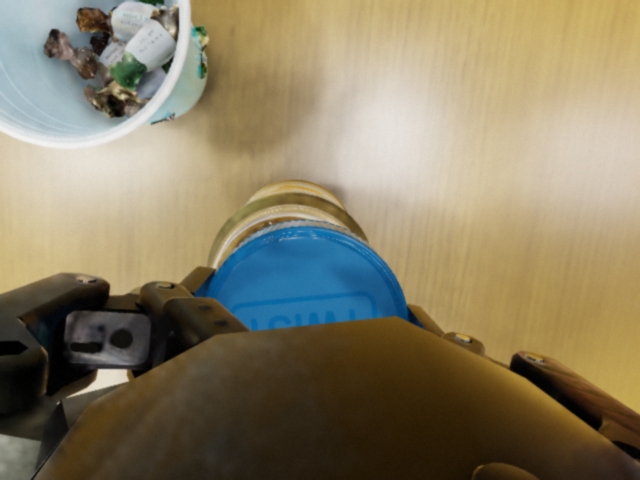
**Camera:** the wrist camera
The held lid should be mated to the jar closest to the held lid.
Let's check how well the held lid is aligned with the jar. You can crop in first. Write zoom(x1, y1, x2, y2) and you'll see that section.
zoom(70, 120, 430, 480)
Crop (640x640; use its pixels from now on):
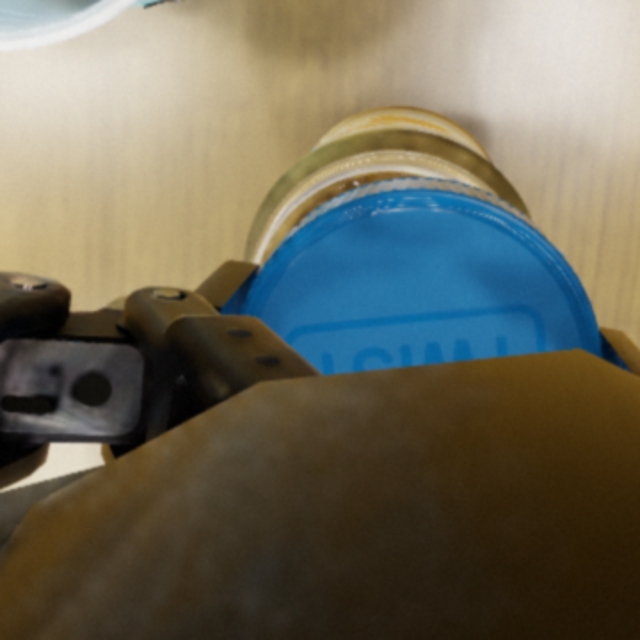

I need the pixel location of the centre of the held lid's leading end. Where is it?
(416, 347)

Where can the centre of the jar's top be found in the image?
(391, 307)

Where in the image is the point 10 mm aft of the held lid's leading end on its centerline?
(416, 361)

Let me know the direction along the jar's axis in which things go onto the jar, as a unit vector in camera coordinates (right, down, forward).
[-0.04, -0.19, 0.98]

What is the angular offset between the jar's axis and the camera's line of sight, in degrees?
17

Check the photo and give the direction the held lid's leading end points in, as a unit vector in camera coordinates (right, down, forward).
[-0.04, -0.13, 0.99]

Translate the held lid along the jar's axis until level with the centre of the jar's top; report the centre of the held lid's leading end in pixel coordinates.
(416, 332)

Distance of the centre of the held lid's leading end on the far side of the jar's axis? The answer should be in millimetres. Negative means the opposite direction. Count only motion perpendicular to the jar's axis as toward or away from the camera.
5.7

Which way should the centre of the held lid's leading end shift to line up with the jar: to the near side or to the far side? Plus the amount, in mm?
5.7 mm to the near side

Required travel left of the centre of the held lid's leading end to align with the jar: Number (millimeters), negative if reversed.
5.6

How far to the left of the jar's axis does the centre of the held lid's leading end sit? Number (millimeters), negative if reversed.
-5.6

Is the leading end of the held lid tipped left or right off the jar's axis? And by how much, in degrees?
0°

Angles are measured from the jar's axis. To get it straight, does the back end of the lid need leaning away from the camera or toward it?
Away from the camera

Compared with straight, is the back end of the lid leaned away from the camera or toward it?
Toward the camera
